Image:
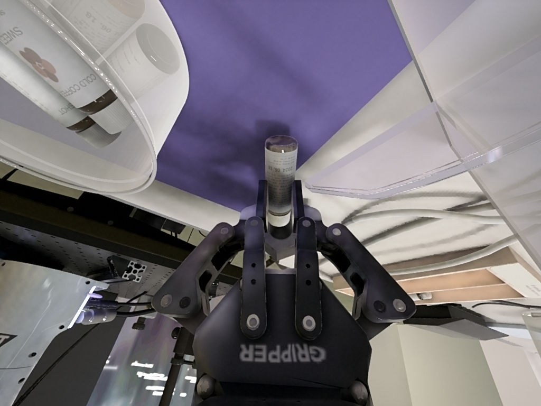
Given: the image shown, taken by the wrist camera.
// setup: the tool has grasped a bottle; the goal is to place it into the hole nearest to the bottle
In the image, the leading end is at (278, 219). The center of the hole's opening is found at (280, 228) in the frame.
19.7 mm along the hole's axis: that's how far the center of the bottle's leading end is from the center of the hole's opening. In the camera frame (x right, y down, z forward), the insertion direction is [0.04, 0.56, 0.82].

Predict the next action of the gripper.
Tilt the bottle's back end 2° to the left and 16° toward the viewer, pivoting on its leading end. Move the bottle 0.19 cm to the right. Then push it straight in.
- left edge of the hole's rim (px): (268, 228)
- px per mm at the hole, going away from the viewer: 0.9
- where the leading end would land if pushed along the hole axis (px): (278, 228)
